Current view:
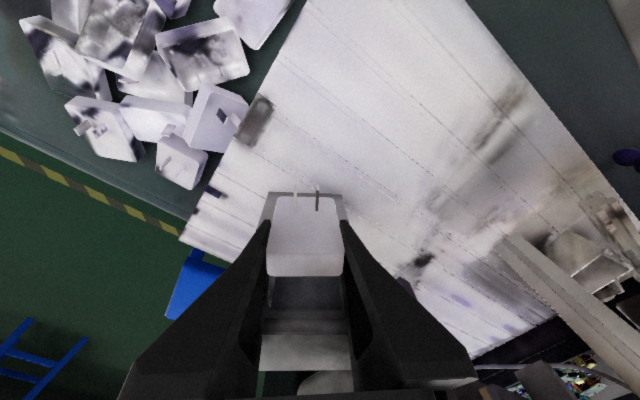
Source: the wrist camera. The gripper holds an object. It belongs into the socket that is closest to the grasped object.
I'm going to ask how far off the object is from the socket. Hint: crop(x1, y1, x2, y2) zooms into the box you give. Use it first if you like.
crop(190, 150, 380, 340)
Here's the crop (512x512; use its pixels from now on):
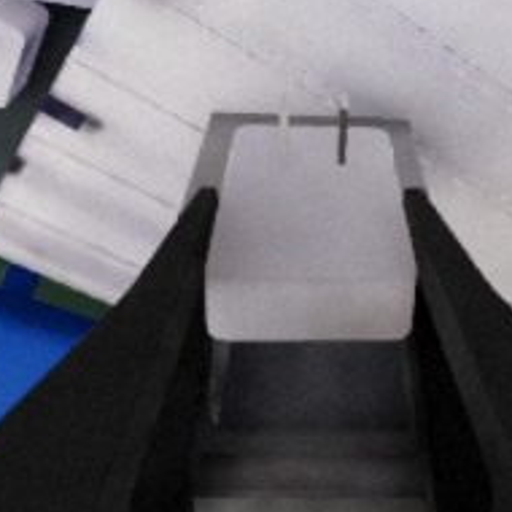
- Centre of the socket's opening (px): x=318, y=316
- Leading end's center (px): x=310, y=243
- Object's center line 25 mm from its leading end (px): x=313, y=145
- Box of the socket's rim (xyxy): [206, 233, 424, 431]
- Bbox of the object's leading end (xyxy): [203, 172, 414, 342]
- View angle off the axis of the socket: 43.5°
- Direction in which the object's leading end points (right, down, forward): [-0.06, 0.86, 0.51]
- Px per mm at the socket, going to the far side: 3.3
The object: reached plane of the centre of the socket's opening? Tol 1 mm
No
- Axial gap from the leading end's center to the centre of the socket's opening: 19.6 mm
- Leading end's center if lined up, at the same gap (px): x=322, y=250
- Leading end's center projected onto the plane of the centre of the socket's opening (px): x=307, y=308
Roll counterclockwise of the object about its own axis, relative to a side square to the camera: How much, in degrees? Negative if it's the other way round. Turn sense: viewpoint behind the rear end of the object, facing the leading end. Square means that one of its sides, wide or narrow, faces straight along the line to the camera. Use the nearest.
+1.1
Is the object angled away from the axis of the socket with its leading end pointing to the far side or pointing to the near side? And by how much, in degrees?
Far side, 0.3°
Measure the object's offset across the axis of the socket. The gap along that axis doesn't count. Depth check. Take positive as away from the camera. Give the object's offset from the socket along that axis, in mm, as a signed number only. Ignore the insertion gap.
+2.2
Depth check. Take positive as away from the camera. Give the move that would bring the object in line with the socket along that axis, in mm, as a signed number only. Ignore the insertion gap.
-2.2
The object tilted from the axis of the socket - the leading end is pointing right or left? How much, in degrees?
Right, 0.6°
